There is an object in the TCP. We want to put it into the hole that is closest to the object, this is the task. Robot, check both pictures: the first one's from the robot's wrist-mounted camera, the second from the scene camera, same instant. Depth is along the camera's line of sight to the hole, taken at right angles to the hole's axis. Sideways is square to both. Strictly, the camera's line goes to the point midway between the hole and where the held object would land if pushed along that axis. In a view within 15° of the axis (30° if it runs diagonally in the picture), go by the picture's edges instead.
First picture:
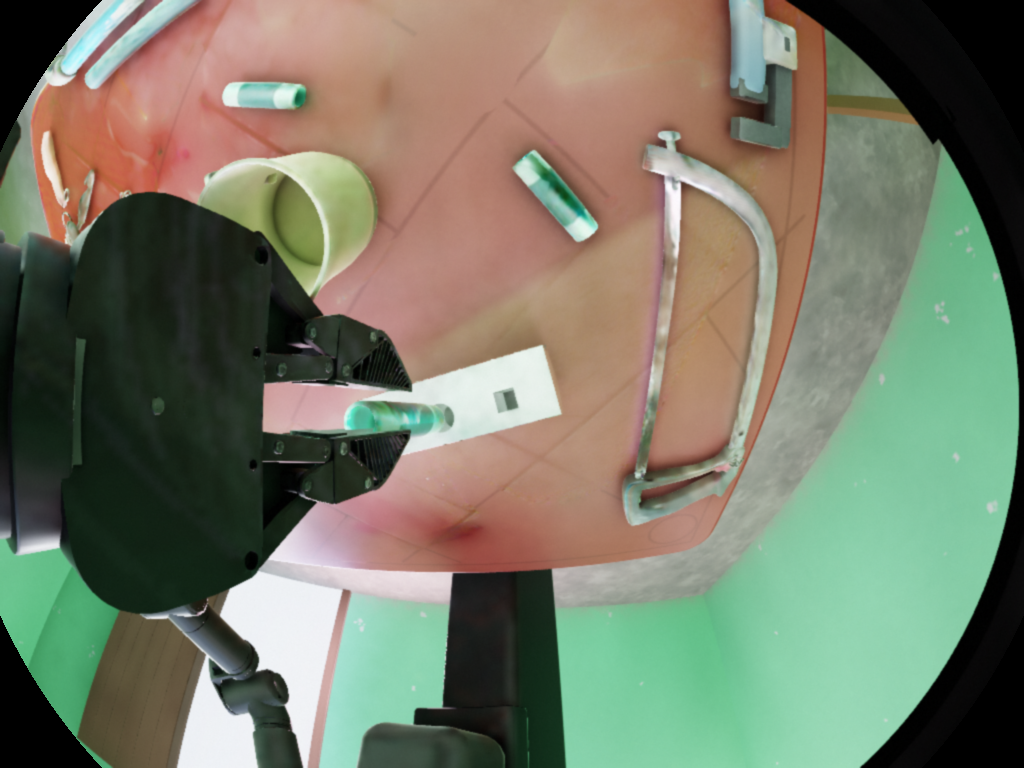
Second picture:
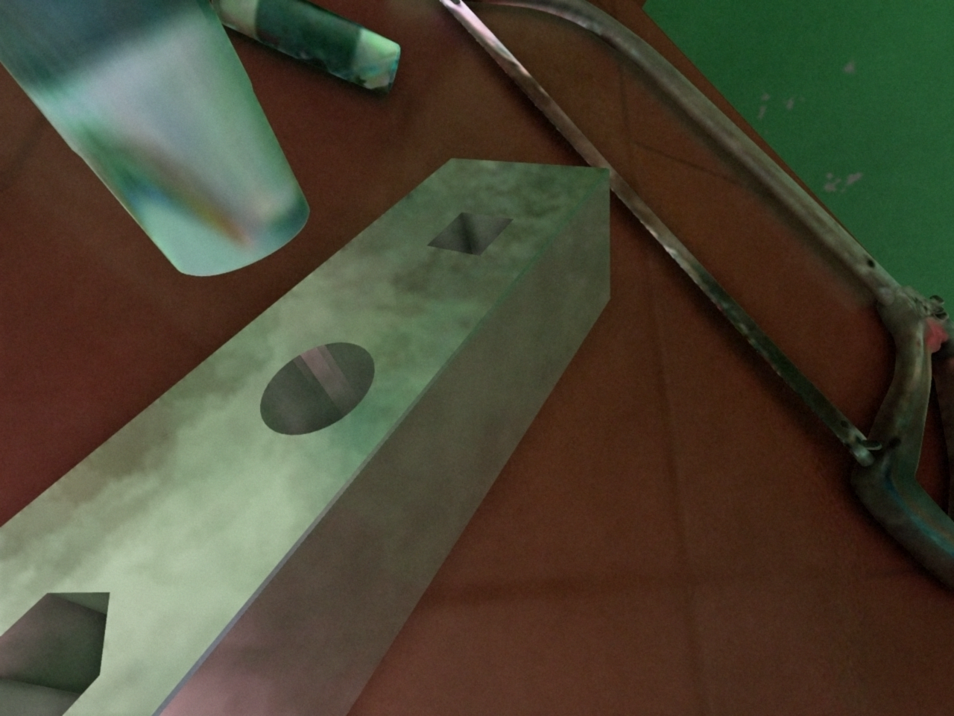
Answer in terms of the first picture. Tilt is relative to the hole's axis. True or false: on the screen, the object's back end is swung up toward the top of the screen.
True
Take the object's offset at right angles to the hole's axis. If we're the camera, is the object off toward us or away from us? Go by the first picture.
toward us
